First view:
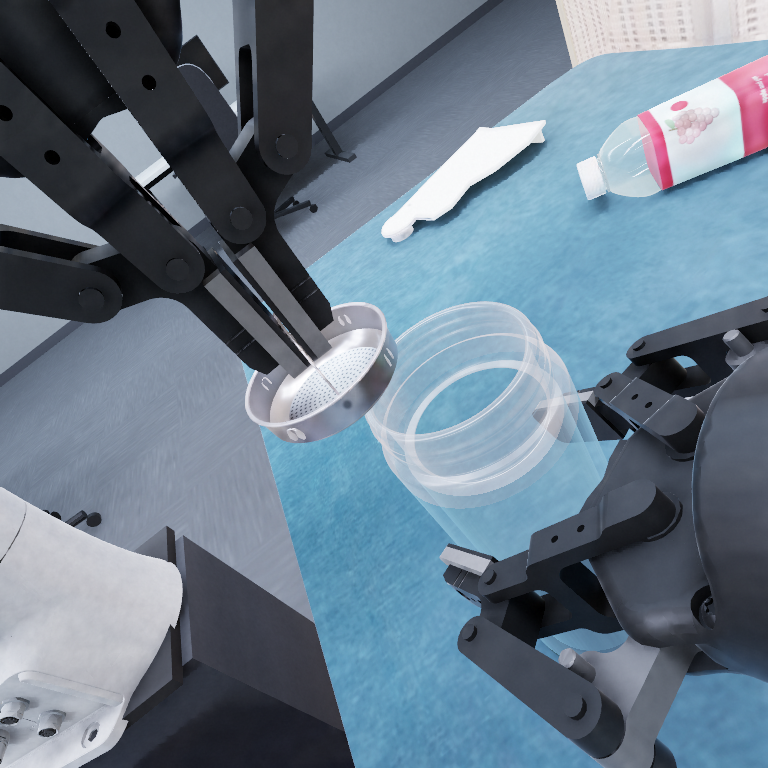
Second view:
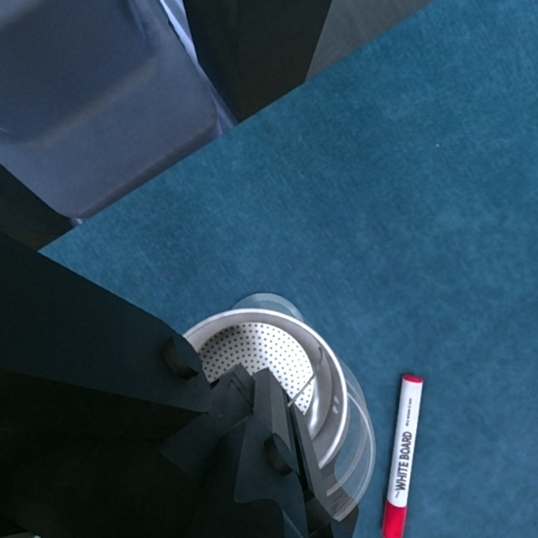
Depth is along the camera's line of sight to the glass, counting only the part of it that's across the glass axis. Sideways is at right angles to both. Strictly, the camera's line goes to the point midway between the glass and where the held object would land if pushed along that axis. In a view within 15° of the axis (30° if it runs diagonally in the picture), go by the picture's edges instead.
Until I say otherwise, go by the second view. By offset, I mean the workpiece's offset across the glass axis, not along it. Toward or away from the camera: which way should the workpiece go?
Away from the camera

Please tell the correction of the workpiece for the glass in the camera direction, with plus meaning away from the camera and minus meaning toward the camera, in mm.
+31.0 mm

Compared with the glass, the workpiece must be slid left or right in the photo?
Right

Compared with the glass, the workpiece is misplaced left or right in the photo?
Left

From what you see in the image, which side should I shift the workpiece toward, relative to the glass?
The right
